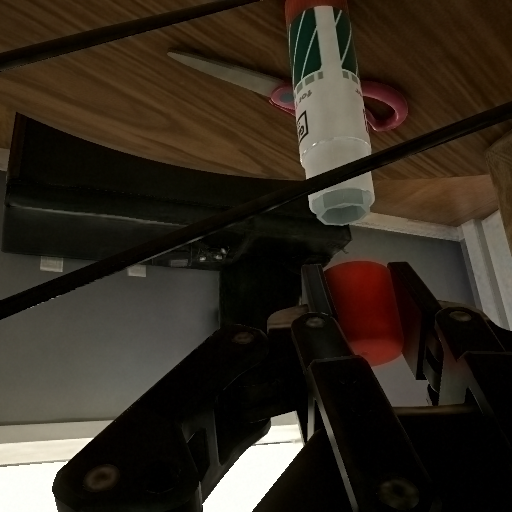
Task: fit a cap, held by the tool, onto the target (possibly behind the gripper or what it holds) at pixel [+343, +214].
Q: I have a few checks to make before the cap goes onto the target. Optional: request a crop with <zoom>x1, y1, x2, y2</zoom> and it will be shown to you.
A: <zoom>232, 150, 512, 430</zoom>
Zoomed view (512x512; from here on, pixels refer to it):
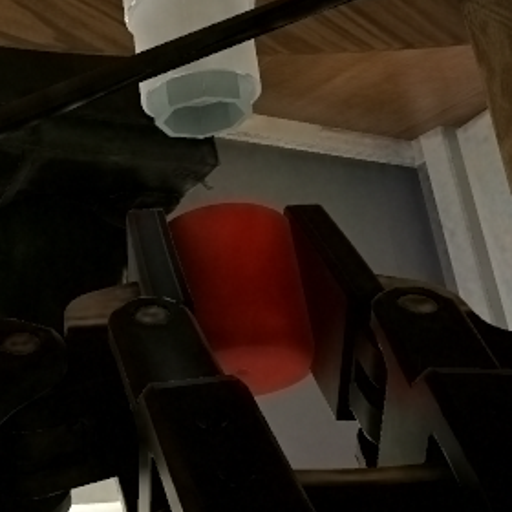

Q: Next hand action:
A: Tilt the cap's tail end 13.6° to the far side, pivoting on its leading end. Then push it straight on.

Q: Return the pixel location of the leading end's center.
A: (221, 241)

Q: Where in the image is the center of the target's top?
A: (203, 118)

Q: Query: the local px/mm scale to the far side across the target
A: 2.1

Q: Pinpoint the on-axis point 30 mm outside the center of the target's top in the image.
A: (223, 265)

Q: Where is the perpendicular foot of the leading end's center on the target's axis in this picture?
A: (219, 238)

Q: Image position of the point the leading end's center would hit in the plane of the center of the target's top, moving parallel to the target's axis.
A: (205, 121)

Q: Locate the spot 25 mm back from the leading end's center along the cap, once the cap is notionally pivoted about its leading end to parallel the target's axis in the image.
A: (239, 374)
